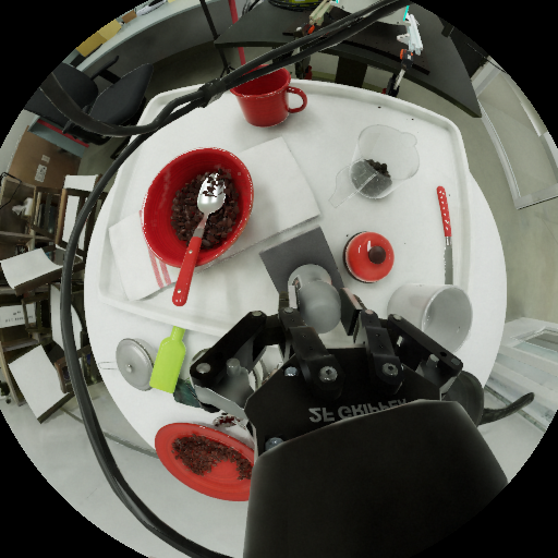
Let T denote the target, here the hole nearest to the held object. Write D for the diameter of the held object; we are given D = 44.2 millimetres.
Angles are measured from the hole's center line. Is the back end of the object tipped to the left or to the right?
right
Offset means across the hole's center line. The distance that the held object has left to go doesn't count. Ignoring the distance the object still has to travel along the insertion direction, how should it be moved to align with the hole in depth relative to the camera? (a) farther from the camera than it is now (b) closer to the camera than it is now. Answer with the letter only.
a
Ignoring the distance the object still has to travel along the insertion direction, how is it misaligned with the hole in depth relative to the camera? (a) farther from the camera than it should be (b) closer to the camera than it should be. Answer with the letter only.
b
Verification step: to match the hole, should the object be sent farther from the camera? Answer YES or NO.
YES
